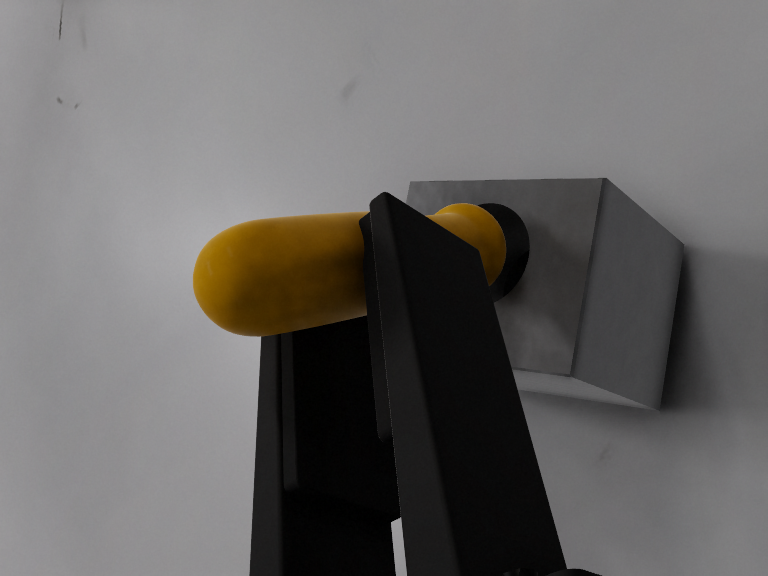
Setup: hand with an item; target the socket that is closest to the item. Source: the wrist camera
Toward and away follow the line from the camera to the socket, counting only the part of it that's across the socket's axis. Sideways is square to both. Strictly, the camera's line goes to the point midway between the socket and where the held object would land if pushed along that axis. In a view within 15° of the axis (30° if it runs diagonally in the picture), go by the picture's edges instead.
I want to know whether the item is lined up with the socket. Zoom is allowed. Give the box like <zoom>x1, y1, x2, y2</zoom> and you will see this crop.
<zoom>190, 10, 540, 360</zoom>
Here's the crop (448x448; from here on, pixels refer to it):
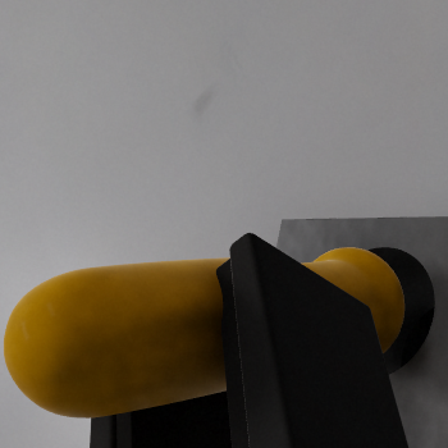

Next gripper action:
Swing the item's tail end 16 deg up in the image and 13 deg away from the camera, pivoting on its leading end. Then slide it straight in.

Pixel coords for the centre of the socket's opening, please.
x=372, y=313

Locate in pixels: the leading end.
x=355, y=305

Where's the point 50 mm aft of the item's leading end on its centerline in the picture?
x=172, y=331

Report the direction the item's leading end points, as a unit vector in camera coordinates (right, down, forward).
[0.55, -0.10, 0.83]

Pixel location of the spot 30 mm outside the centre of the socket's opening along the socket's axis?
x=270, y=258

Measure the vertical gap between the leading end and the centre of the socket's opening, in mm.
5.3 mm

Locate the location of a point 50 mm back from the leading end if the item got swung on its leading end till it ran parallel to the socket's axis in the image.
x=158, y=200

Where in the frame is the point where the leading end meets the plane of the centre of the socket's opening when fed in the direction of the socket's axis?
x=371, y=314

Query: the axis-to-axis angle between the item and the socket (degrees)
20 deg
